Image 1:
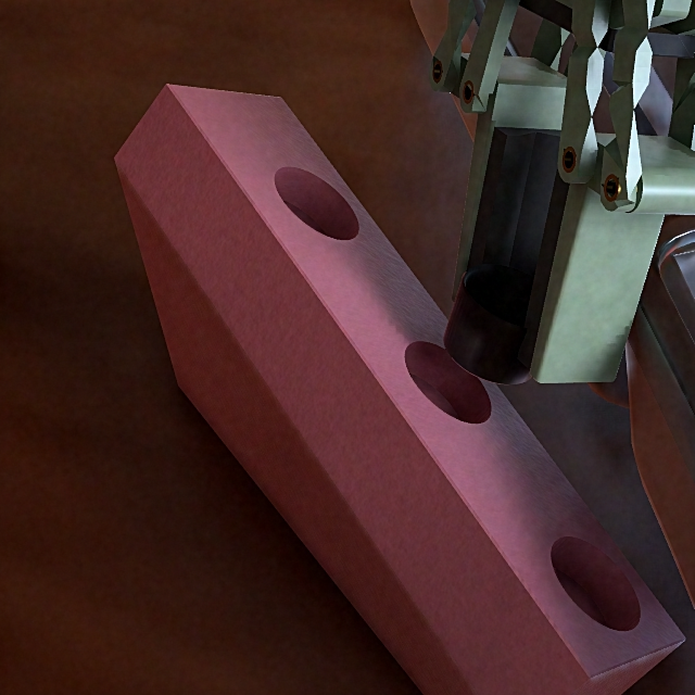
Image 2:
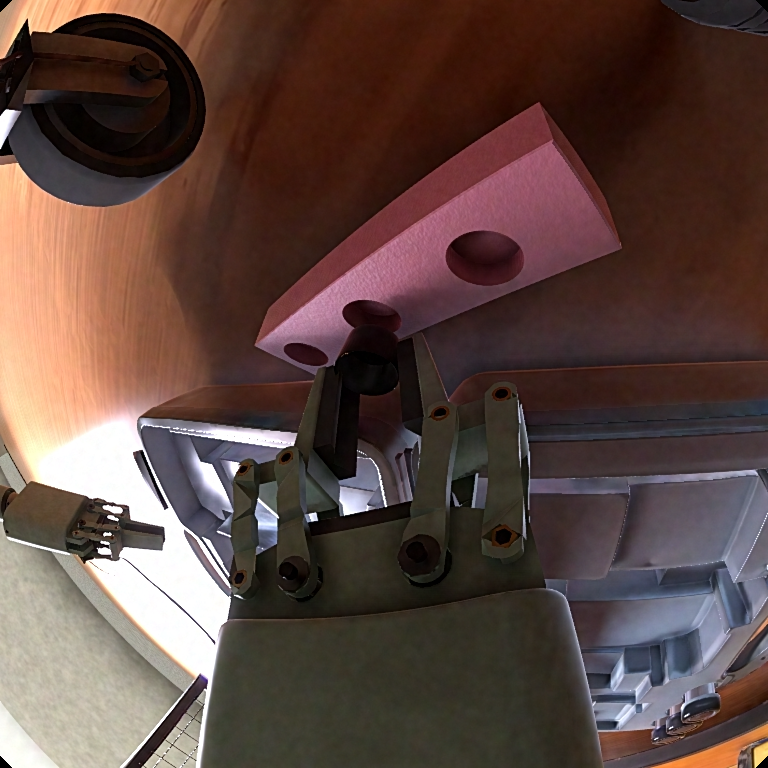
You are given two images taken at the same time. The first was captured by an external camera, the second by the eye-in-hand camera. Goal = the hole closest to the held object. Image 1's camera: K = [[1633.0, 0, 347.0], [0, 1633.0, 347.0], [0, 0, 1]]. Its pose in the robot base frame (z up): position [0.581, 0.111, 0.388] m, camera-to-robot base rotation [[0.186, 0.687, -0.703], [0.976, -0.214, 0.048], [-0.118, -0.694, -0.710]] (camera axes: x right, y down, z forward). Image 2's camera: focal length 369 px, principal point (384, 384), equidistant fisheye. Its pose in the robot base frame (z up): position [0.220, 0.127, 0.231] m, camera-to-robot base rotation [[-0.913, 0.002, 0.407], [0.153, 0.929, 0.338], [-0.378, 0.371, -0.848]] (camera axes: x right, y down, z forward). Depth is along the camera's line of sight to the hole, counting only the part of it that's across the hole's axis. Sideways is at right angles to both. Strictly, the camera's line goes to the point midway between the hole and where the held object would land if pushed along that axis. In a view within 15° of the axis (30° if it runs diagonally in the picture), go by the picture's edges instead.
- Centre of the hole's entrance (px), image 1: (448, 381)
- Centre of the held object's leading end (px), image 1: (487, 356)
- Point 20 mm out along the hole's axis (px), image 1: (495, 331)
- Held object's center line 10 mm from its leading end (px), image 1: (501, 326)
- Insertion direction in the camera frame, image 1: [-0.57, 0.66, 0.49]
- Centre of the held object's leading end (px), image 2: (374, 343)
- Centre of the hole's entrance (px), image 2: (371, 318)
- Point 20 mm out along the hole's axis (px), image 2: (363, 355)
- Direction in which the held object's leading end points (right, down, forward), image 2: [0.16, -0.75, 0.64]
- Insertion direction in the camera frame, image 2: [0.18, -0.90, 0.40]
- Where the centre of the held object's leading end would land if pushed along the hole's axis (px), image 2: (378, 324)
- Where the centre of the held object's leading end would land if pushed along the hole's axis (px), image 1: (462, 383)
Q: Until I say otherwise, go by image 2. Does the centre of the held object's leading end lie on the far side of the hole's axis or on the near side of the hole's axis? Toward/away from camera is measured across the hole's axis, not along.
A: Far side
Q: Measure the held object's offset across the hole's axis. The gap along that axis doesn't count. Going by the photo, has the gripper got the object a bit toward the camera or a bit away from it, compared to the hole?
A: A bit away from the camera, 3.7 mm.
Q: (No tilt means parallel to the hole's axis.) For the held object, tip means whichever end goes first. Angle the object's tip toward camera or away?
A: toward
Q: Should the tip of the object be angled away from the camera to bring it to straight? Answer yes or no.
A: no
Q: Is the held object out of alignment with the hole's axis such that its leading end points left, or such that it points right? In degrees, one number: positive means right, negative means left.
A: 1.9
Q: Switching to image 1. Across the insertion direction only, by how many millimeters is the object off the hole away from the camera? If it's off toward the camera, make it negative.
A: +4.4 mm
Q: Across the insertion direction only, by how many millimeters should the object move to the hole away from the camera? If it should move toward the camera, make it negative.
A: -4.4 mm
